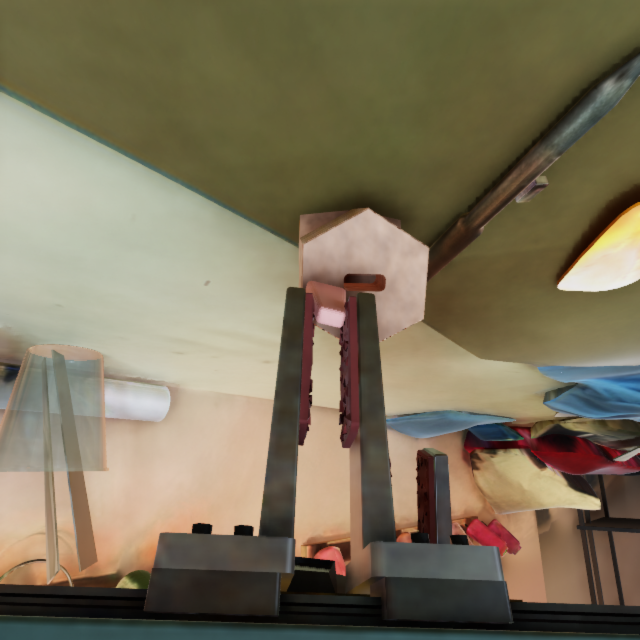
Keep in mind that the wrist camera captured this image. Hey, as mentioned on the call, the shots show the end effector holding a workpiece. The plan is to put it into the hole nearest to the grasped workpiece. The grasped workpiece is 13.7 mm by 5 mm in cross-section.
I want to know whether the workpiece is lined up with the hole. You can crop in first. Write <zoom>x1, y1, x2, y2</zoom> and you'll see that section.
<zoom>210, 190, 440, 420</zoom>
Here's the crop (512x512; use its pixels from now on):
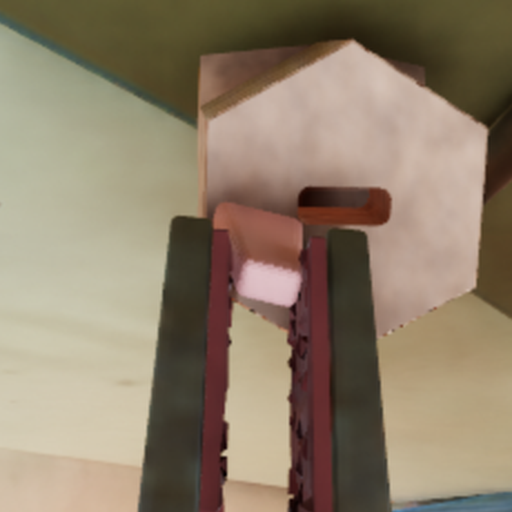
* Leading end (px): (257, 223)
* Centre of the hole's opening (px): (344, 206)
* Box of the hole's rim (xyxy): [297, 186, 391, 226]
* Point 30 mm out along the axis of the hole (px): (379, 237)
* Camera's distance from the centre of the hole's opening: 17.1 cm
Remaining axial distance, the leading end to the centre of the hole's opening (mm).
Unclear from nearly end-on: about 0 to 12 mm. A look from the side would help.
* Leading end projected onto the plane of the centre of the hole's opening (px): (256, 221)
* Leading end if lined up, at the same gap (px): (346, 208)
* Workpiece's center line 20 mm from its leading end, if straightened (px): (267, 245)
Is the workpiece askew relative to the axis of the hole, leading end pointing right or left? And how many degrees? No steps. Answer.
1 deg right
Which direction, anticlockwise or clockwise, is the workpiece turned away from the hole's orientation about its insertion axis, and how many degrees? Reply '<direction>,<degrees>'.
clockwise,13
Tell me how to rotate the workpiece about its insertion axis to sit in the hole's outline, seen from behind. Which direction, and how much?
Counterclockwise, 13 degrees
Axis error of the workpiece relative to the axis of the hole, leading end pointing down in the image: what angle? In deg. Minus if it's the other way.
-4
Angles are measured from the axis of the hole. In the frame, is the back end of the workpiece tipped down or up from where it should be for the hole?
down
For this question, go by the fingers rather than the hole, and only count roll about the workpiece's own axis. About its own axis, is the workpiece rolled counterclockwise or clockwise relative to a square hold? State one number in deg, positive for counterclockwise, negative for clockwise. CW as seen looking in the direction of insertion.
-9
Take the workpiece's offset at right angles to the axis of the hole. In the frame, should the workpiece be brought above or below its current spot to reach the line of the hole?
Above
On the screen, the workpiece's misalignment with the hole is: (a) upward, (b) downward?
(b) downward
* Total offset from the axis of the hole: 14.1 mm
